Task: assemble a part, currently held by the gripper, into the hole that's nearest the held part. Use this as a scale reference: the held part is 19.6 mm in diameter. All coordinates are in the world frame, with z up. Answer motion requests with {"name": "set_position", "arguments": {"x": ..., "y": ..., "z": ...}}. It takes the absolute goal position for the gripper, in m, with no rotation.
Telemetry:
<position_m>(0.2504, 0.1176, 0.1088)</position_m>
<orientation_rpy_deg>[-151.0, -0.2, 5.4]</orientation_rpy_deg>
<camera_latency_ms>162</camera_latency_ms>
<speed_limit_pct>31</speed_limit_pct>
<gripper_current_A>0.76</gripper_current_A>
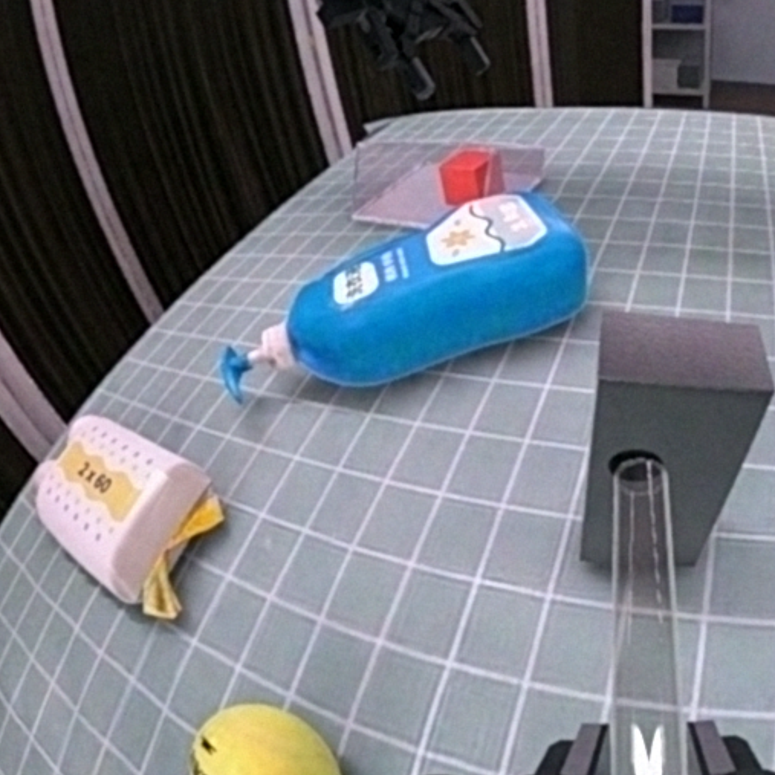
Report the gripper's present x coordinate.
0.2504
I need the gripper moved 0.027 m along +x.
{"name": "set_position", "arguments": {"x": 0.2774, "y": 0.1176, "z": 0.1088}}
